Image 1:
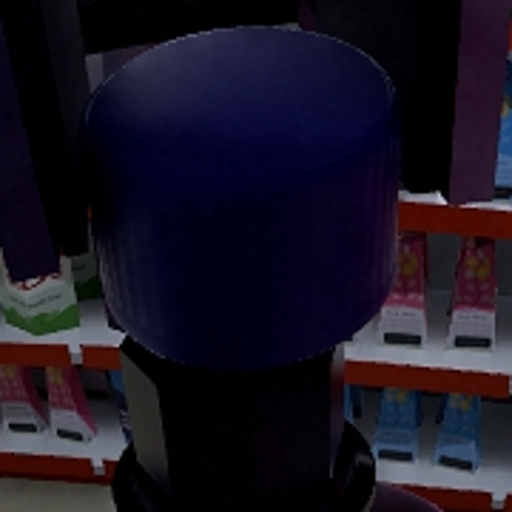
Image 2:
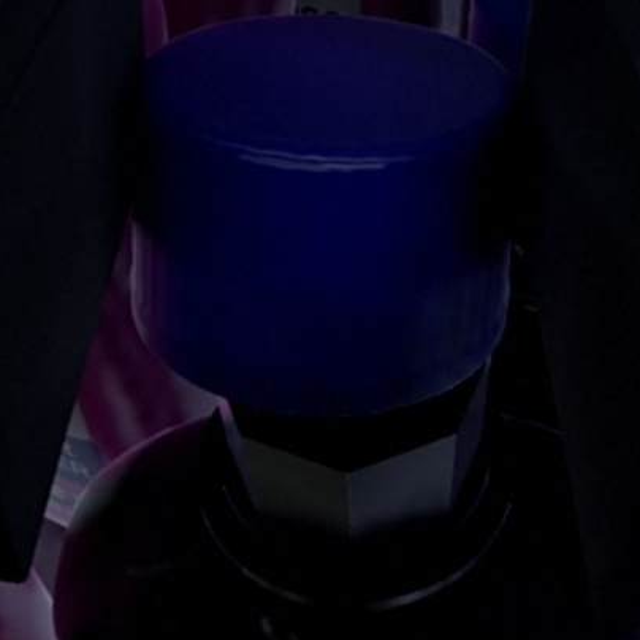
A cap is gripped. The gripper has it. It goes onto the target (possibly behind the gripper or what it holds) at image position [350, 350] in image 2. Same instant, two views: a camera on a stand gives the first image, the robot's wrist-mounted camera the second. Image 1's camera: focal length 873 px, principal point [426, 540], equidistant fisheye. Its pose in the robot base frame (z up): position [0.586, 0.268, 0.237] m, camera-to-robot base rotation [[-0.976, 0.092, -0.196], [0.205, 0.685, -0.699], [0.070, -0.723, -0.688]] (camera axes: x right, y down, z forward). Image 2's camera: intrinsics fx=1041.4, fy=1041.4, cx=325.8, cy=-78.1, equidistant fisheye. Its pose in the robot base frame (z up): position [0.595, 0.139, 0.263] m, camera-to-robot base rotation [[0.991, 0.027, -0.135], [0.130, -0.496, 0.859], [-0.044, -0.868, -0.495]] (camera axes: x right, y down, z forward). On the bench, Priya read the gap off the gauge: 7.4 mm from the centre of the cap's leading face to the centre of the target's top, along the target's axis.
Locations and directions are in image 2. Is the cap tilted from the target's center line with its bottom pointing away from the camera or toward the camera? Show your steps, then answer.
If it were straight, the cap would be seen about 40° from end-on
It's seen about 56° from end-on
Its upper end leans 56 - 40 = 16° away from the camera, so its bottom points toward the camera
Answer: Toward
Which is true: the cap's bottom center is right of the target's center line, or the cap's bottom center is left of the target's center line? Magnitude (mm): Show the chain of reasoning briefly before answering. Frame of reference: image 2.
Bottom at [319, 299], target at [350, 350]
Gap along the axis ≈ 7.4 mm
Pushed straight on, it lands at [323, 355]
Its miss has a component of 26.3 px left
Scale that way ≈ 12.31 px/mm
Offset = 26.3 / 12.31 = 2.1 mm
Answer: Left, 2.1 mm
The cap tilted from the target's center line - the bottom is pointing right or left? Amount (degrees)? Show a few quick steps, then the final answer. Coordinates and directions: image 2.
Bottom at [319, 299]
10 mm back along its center line: [323, 185]
If it were straight, that would be at [312, 209]
The difference has a component of 12.2 px right
At about 14.07 px/mm, that's 12.2 / 14.07 = 0.9 mm
Its upper end leans asin(0.9 / 10) = 5° that way, so its bottom points left
Answer: Left, 5°
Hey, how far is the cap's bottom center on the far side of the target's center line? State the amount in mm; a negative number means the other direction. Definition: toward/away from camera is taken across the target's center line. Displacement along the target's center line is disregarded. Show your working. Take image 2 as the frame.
Image 2: bottom at [319, 299], target at [350, 350]
Image 1: bottom at [249, 261], target at [232, 331]
Let g be the gap along the axis, d the offset away from image 2's camera, and s the offset to the right in image 2
s ≈ -2.1 mm
In image 2 it looks 4.1 mm out along the axis: 0.6 g + 0.8 d + 0.02 s = 4.1
In image 1 it looks 6.8 mm out along the axis: 0.87 g - 0.49 d - 0.08 s = 6.8
Solving: g = 7.4 mm, d = -0.4 mm
Answer: -0.4
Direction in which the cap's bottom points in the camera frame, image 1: [-0.09, 0.49, 0.87]
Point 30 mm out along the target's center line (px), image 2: [336, 62]
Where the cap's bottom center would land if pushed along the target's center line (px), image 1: [252, 326]
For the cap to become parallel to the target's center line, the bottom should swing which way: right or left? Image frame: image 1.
Left
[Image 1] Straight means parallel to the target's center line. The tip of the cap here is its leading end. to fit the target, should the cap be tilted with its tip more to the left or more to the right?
left
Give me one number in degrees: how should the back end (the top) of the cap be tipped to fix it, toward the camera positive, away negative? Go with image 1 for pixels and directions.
-17°
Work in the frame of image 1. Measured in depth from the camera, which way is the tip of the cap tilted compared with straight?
Away from the camera
